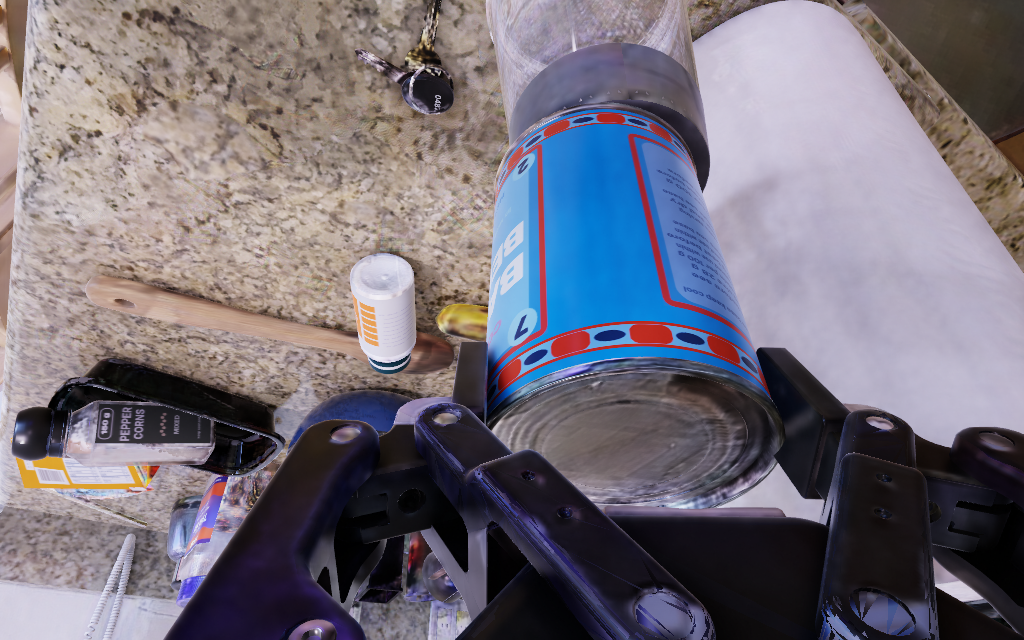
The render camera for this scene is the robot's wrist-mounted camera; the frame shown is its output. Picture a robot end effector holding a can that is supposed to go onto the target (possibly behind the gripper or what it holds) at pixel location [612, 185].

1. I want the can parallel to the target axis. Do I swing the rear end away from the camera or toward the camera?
Away
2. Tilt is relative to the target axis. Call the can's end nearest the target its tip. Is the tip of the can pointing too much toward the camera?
No
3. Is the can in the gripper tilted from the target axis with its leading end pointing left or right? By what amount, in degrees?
0°
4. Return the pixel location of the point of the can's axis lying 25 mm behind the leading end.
[598, 238]
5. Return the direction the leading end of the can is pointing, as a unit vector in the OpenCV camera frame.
[0.02, -0.73, 0.68]
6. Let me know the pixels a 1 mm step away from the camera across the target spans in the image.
2.0
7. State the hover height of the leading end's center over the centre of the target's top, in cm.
0.50 cm
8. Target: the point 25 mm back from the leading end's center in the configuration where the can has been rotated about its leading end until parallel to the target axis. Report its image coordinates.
[599, 244]
